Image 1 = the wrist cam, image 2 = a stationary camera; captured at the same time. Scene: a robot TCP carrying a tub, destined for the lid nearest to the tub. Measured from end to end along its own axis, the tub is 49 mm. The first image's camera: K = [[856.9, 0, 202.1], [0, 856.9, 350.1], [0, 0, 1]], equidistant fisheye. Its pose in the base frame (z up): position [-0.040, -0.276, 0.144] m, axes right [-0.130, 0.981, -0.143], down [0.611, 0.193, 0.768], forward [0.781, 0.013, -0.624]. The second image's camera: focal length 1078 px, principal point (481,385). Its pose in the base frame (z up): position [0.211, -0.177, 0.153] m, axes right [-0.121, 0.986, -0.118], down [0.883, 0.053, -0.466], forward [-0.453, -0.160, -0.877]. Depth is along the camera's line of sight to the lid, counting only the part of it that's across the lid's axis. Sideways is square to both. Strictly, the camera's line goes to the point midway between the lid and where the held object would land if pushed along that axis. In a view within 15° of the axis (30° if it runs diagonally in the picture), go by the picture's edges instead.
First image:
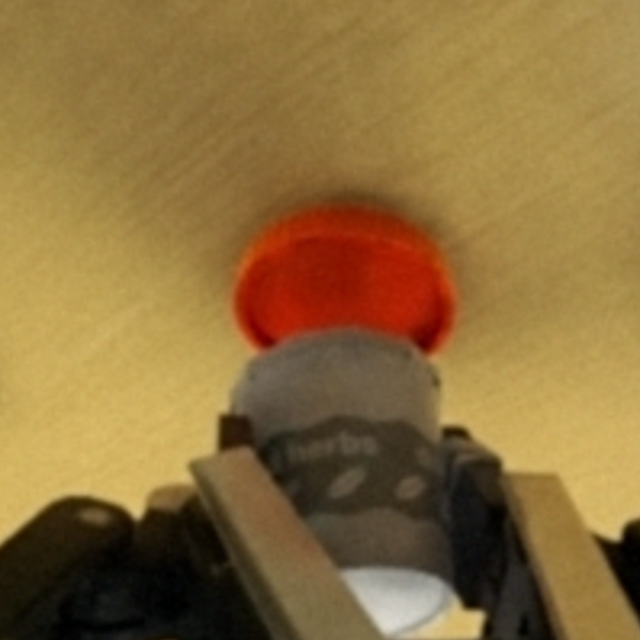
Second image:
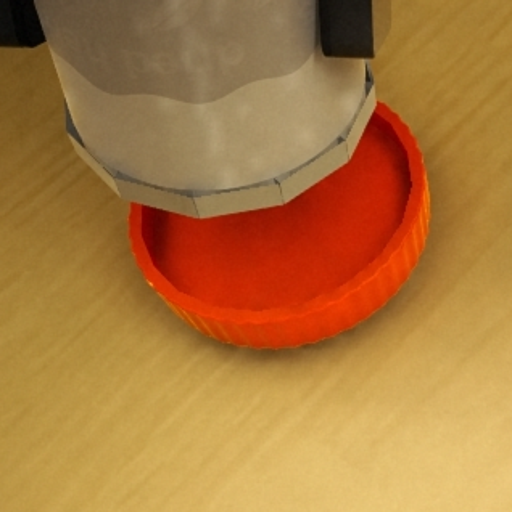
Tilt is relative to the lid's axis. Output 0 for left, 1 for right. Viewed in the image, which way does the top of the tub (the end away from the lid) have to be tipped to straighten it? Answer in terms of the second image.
0
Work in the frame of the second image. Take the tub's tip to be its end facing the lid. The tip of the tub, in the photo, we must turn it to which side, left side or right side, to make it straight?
right
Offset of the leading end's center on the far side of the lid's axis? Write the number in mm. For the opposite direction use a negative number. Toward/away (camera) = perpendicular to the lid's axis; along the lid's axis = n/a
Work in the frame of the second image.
-0.3
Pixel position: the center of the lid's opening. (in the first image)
(344,314)
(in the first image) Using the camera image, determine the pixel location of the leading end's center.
(335,398)
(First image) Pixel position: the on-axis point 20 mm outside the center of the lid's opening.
(340,383)
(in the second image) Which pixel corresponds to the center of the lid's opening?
(275,193)
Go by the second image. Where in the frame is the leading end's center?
(224,99)
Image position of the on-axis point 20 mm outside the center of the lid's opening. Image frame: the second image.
(238,112)
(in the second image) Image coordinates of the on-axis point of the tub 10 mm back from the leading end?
(211,48)
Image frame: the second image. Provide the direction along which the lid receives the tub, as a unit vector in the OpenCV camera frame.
[0.12, 0.47, 0.88]
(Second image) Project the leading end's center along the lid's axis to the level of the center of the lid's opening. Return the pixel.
(270,196)
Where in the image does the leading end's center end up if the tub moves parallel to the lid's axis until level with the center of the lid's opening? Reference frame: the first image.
(340,316)
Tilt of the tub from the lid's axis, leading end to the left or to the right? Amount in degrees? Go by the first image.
Left, 8°
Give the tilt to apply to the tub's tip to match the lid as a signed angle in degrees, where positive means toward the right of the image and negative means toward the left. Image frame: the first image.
+8°
